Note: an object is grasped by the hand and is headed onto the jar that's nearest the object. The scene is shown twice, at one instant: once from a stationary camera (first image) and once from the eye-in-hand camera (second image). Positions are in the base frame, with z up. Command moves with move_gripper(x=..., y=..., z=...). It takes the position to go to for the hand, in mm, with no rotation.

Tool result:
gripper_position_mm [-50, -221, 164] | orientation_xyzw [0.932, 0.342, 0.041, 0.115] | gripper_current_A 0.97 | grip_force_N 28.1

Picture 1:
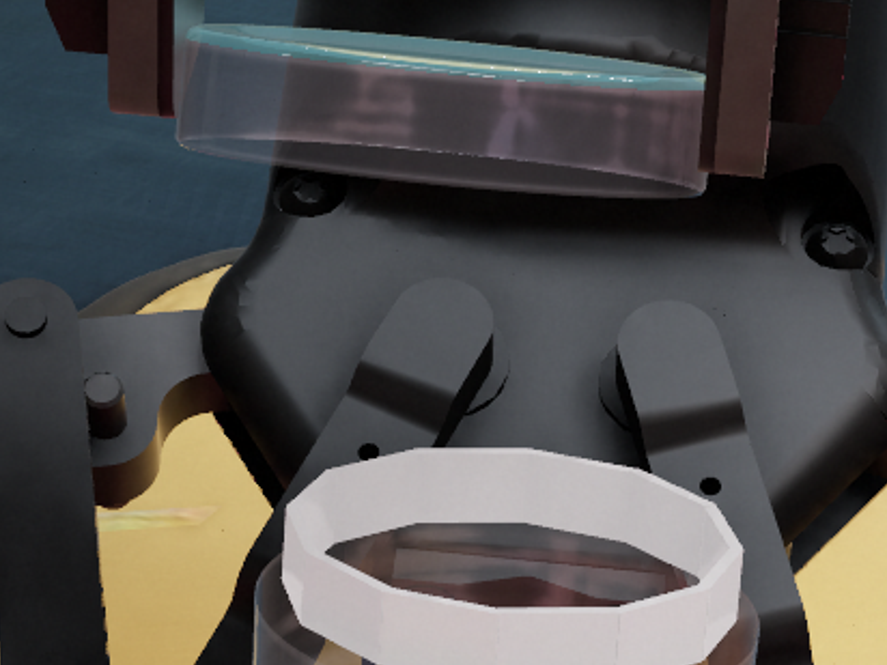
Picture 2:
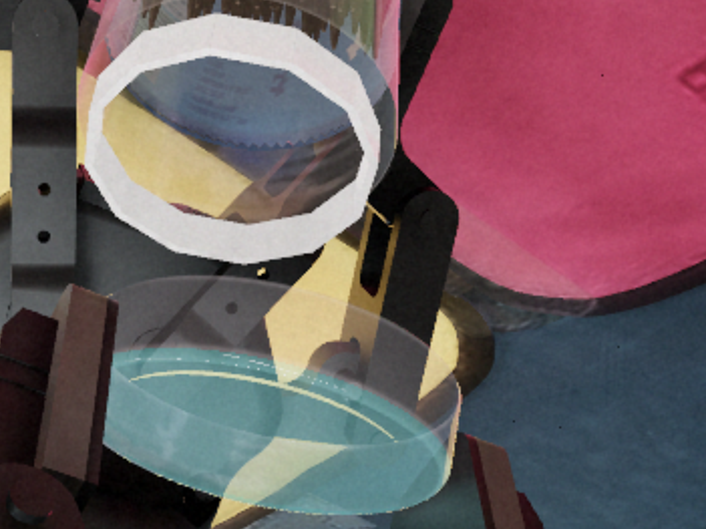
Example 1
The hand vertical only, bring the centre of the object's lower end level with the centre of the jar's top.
move_gripper(x=-50, y=-221, z=124)

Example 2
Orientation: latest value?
[0.932, 0.342, 0.041, 0.115]

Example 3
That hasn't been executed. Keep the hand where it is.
move_gripper(x=-50, y=-221, z=164)
